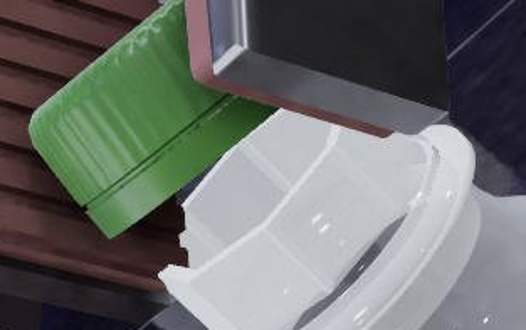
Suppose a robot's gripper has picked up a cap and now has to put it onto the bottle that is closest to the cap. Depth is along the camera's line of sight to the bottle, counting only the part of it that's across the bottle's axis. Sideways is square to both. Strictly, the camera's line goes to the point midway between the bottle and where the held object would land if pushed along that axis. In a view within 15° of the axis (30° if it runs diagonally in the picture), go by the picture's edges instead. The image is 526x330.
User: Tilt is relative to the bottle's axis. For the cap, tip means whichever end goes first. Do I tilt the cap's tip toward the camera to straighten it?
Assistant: No.
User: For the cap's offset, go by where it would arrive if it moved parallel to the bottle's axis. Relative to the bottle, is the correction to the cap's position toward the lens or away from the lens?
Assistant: Away from the lens
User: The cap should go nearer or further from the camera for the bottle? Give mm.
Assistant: Further, 5.7 mm.
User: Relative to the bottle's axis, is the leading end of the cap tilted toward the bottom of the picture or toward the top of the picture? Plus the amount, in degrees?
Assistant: Down, 7°
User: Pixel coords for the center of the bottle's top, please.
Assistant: x=251, y=180
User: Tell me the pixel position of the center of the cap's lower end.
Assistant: x=244, y=128
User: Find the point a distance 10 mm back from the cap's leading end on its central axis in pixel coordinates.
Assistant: x=167, y=32
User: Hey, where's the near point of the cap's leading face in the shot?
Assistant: x=255, y=129
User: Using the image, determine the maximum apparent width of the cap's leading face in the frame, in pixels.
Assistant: 351 px
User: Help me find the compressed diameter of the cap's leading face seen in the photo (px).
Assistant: 14 px
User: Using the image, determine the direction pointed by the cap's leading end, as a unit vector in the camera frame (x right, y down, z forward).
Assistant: [0.62, 0.76, 0.19]
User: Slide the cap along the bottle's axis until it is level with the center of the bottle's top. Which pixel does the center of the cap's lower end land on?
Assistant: x=288, y=171
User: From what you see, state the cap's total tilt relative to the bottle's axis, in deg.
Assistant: 15°
